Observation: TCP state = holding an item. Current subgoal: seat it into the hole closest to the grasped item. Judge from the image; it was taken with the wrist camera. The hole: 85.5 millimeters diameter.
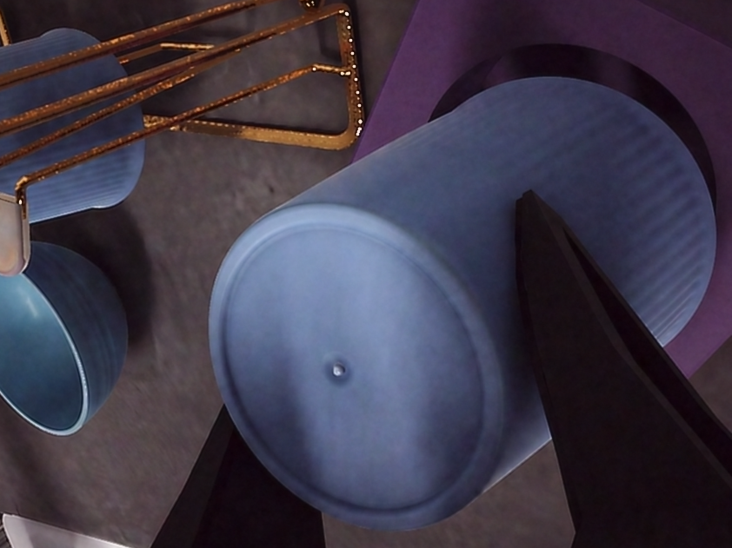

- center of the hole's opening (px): (550, 190)
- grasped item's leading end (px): (543, 230)
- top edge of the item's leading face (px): (578, 78)
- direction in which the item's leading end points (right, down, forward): [0.58, -0.21, 0.79]
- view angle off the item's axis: 22°
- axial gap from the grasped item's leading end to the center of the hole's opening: 17.1 mm
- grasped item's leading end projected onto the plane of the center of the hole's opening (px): (564, 208)
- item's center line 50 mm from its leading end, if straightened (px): (466, 314)
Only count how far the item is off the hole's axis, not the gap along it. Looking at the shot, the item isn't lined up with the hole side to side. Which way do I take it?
Left
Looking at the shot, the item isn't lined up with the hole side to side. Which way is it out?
Right
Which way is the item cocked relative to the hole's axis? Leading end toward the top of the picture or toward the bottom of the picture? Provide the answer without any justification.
down
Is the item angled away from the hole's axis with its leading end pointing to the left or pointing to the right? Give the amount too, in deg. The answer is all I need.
0°
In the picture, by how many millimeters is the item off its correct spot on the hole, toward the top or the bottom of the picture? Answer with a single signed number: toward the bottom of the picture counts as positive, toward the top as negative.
+4.4 mm
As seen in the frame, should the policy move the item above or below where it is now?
Above
